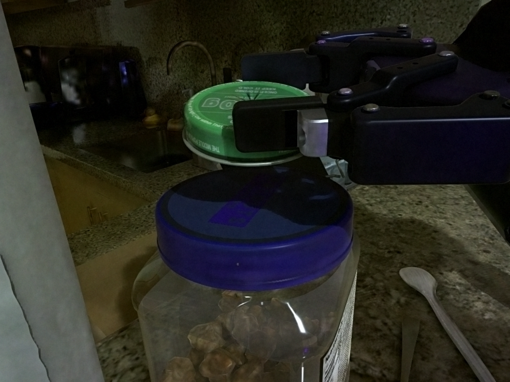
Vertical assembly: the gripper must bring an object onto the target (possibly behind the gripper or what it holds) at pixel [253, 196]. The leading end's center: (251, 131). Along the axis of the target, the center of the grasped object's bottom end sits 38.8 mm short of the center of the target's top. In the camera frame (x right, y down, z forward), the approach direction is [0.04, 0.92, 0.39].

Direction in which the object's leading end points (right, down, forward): [0.00, 0.81, 0.58]
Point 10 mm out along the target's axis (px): (252, 180)
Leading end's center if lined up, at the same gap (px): (251, 131)
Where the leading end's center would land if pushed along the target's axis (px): (254, 196)

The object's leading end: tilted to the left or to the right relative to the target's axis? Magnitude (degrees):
Left, 1 deg

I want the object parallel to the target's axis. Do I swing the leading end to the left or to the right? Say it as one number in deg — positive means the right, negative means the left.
+1

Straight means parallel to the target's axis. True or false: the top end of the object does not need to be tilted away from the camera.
False

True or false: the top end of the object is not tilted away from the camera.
True
